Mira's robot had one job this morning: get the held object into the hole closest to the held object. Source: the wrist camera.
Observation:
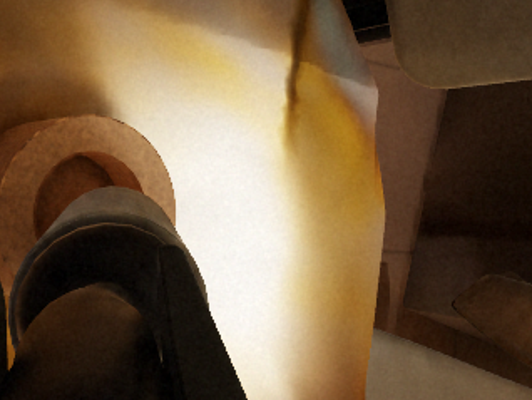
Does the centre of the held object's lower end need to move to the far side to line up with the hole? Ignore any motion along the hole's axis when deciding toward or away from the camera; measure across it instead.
No
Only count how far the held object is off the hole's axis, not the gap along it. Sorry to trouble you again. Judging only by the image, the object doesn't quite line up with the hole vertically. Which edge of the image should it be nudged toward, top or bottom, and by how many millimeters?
Top, 10.8 mm
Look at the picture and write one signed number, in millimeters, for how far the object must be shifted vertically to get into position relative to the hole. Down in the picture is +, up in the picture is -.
-10.8 mm
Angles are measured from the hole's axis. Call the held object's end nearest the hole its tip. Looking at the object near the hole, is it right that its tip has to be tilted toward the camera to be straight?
Yes
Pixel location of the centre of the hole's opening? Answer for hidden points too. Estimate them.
(92, 214)
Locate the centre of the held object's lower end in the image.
(114, 251)
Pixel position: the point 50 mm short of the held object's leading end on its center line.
(116, 279)
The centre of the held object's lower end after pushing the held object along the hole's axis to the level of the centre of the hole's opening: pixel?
(94, 247)
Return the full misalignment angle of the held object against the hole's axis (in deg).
27°
